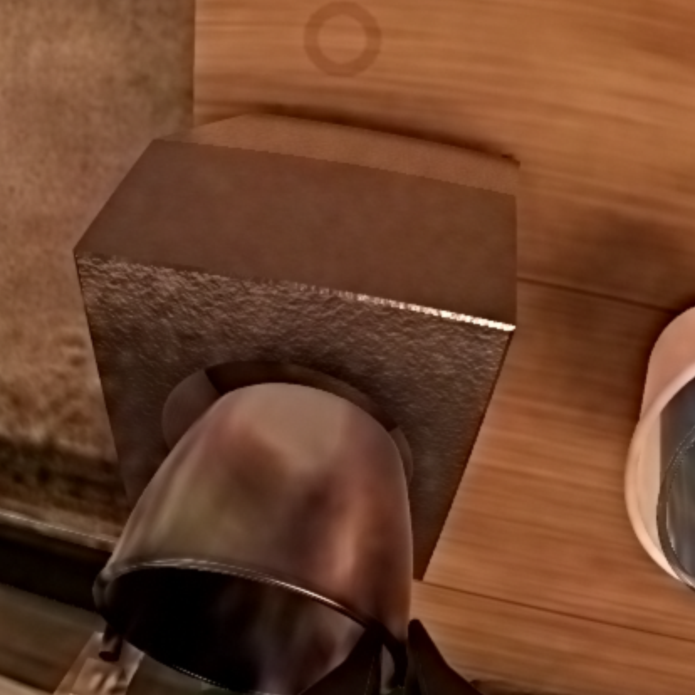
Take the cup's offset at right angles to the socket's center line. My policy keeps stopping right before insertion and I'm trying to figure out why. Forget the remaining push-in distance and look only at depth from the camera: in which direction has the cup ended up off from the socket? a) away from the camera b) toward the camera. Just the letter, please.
b

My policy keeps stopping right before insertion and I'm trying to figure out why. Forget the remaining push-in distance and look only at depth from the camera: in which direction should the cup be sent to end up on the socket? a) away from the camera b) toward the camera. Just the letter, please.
a

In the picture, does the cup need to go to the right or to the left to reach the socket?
It needs to go to the left.
